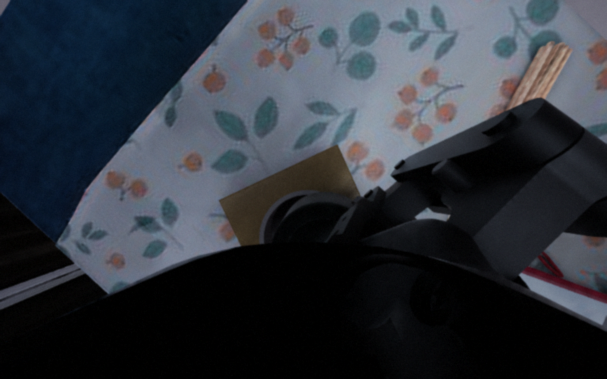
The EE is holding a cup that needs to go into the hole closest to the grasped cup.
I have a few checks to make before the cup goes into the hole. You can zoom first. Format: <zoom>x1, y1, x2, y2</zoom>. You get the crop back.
<zoom>240, 100, 440, 300</zoom>
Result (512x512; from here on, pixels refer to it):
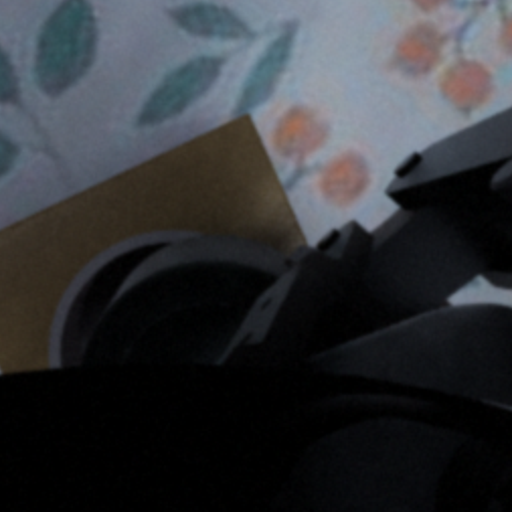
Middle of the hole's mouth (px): [173, 356]
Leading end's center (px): [218, 352]
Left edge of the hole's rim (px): [60, 359]
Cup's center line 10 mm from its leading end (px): [217, 360]
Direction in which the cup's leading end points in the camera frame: [0.14, 0.01, 0.99]
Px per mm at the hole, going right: 2.9
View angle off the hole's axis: 19 deg
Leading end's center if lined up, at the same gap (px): [173, 362]
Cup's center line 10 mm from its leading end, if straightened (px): [220, 363]
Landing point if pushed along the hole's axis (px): [217, 347]
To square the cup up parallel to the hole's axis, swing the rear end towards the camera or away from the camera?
Away
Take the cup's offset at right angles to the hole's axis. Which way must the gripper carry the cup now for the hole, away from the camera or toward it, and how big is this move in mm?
Away from the camera, 2.9 mm.
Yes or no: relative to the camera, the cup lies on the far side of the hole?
No
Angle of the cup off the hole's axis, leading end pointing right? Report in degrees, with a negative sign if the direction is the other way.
5
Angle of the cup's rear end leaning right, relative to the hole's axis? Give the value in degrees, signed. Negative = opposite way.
-5
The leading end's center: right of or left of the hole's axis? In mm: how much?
Right, 14.9 mm
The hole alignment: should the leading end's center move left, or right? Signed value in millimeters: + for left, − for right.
14.9
